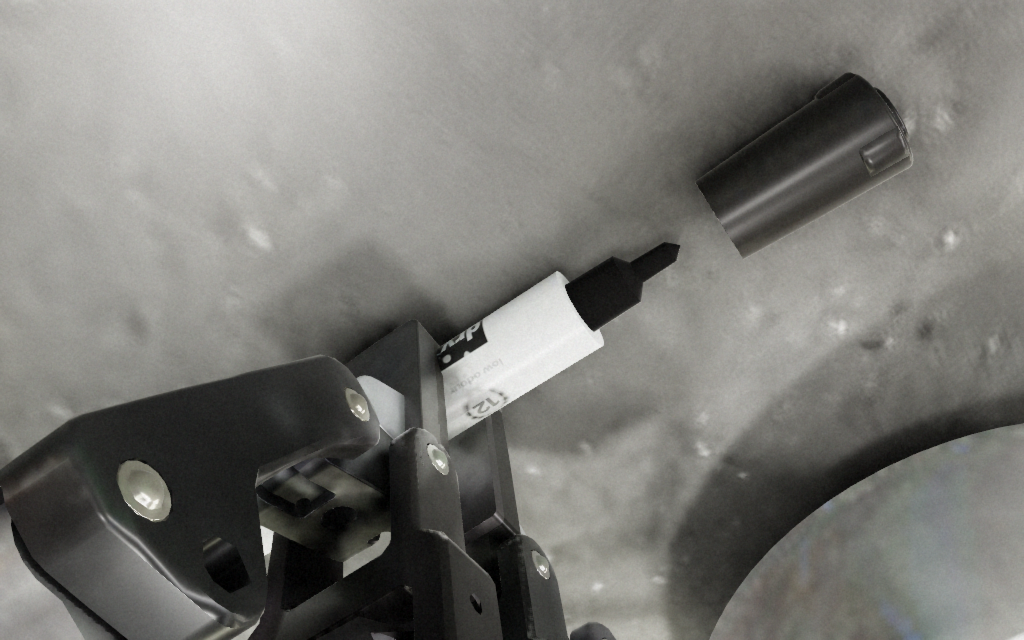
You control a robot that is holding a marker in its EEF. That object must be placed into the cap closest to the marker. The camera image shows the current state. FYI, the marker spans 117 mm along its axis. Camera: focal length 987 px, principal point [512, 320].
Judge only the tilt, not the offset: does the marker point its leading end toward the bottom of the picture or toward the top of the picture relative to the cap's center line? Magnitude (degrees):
0°
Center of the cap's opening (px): [719, 220]
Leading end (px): [680, 245]
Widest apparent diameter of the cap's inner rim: 61 px
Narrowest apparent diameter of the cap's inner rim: 0 px
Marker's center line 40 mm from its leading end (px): [493, 362]
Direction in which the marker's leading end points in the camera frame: [0.82, -0.52, -0.21]
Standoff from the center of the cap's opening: 7.8 mm
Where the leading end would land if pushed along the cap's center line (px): [719, 221]
